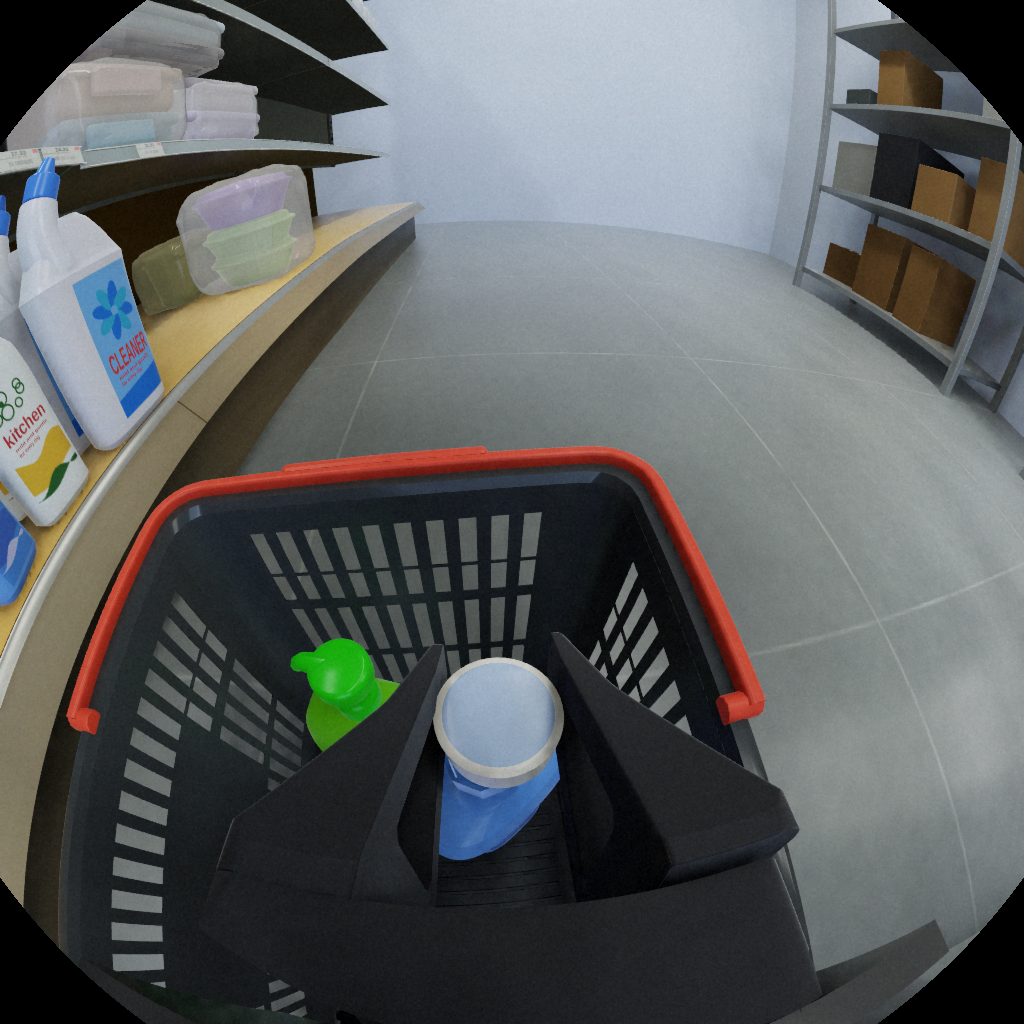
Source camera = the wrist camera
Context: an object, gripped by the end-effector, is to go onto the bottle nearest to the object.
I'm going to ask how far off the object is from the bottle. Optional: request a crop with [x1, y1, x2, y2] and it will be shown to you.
[380, 590, 600, 810]
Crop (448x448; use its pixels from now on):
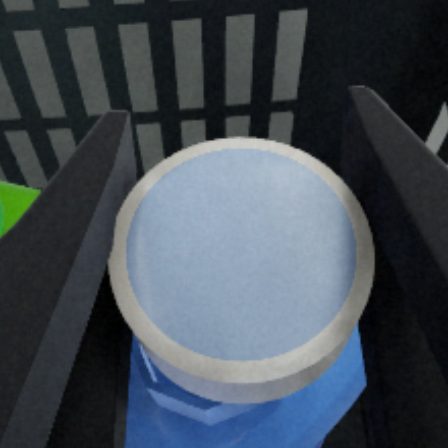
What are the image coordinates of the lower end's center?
x=243, y=297
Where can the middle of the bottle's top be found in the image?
x=204, y=334
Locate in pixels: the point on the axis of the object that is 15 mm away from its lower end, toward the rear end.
x=241, y=266
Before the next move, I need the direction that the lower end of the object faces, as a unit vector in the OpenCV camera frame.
[-0.01, 0.69, 0.72]
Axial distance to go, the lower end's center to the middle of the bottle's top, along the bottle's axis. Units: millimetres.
Unclear when looking along the axis: probably 13 to 28 mm. A look from the side would help.
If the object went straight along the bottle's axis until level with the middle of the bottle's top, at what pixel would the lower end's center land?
x=245, y=332
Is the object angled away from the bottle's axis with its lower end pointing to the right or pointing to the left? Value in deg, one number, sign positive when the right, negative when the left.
-0.3
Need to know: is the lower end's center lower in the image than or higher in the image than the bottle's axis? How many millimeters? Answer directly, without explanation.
0 mm
